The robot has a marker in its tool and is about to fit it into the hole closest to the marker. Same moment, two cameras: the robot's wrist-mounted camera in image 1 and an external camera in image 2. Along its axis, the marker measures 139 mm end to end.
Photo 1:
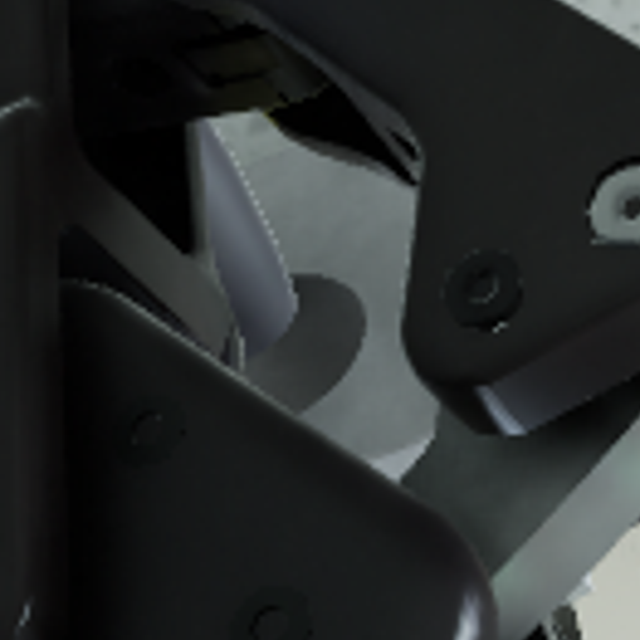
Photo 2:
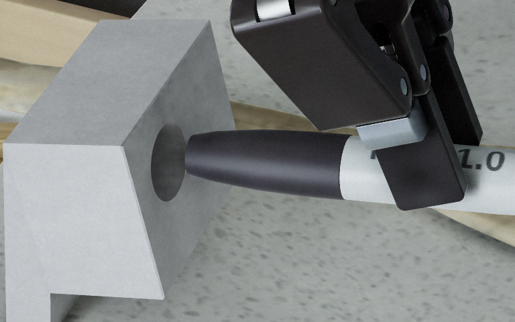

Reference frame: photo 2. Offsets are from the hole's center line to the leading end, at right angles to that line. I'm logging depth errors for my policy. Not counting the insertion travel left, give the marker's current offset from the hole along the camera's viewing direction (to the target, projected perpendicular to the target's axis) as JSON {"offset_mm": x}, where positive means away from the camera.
{"offset_mm": -3.5}
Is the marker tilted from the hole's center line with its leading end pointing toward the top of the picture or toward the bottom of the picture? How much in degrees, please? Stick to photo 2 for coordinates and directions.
2.9° up
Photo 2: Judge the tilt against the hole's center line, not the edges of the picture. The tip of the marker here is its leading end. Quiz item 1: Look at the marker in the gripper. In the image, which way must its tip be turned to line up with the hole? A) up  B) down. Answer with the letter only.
B
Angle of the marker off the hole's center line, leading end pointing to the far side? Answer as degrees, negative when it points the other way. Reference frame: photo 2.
-6.5
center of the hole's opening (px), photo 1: (265, 353)
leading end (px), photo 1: (247, 327)
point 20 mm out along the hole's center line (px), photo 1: (195, 253)
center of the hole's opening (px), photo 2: (168, 161)
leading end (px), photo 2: (190, 154)
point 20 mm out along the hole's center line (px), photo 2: (226, 163)
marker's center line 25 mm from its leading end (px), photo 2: (266, 160)
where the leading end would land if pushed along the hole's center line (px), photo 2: (164, 153)
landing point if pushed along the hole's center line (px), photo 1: (279, 372)
